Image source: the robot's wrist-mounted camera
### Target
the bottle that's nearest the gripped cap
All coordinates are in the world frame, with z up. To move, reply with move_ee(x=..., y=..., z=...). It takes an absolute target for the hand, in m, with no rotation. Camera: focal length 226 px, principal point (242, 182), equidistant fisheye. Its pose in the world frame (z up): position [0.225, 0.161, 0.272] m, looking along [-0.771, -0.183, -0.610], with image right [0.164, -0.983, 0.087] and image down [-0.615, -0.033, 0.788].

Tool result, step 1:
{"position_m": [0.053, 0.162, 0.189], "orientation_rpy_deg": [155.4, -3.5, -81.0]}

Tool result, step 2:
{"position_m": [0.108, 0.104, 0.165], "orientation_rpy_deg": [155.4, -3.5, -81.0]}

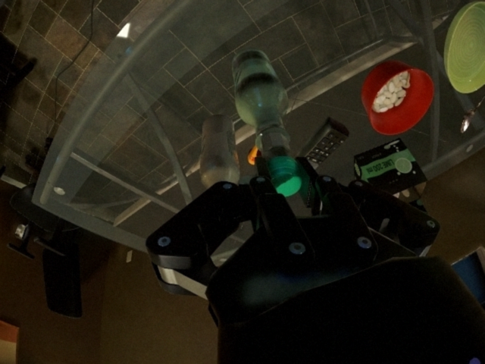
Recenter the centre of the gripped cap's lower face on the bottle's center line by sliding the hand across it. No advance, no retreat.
move_ee(x=0.117, y=0.109, z=0.165)
